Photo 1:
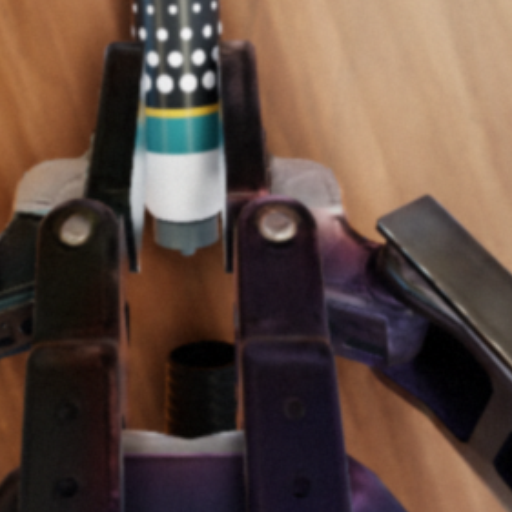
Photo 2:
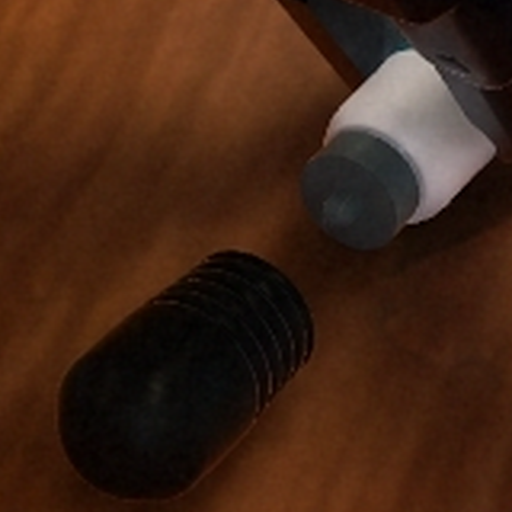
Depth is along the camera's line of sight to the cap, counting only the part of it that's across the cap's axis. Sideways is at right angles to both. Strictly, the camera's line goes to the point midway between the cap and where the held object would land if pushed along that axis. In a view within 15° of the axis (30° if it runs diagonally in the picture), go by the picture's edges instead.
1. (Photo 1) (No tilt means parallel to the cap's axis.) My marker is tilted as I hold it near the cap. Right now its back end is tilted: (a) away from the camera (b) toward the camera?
b
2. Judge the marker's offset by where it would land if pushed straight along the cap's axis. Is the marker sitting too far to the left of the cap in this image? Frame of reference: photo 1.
Yes
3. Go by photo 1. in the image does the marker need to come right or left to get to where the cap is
right
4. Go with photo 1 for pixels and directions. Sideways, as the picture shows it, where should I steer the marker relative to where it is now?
Further right
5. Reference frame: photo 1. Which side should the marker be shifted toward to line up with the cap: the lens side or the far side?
the lens side
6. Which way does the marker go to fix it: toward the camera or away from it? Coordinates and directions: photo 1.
Toward the camera, 0.8 mm.
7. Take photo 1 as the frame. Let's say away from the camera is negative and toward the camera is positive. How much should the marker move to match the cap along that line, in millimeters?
+0.8 mm
